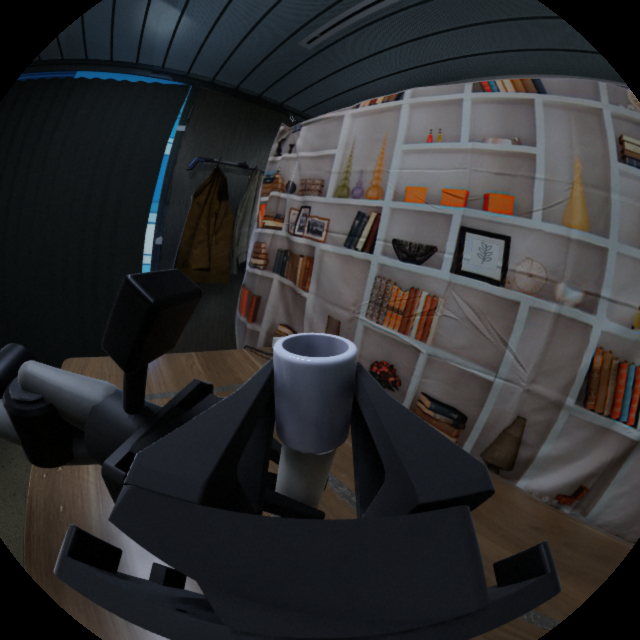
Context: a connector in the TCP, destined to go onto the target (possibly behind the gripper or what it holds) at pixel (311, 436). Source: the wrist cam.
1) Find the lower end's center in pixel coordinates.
(312, 430)

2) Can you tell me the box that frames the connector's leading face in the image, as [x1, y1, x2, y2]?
[276, 410, 348, 454]

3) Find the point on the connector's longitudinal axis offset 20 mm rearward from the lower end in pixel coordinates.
(313, 393)

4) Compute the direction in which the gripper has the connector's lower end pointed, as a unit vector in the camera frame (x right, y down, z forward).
[-0.04, 0.97, 0.25]

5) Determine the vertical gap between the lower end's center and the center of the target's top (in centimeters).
0.40

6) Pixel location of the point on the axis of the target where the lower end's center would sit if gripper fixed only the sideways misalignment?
(312, 429)

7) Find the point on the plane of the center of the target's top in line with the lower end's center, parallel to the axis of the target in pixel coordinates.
(311, 436)

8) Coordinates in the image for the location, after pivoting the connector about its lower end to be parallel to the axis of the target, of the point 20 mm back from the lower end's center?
(320, 393)

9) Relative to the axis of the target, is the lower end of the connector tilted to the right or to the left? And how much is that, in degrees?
8° right

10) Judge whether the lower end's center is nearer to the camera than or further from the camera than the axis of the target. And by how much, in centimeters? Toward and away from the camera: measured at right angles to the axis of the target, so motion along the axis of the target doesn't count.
0.06 cm nearer

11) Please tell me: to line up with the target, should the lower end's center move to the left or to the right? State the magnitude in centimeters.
0.01 cm right

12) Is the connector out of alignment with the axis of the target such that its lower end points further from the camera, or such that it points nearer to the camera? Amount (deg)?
1° further

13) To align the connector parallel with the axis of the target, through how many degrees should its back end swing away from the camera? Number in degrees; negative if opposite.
1
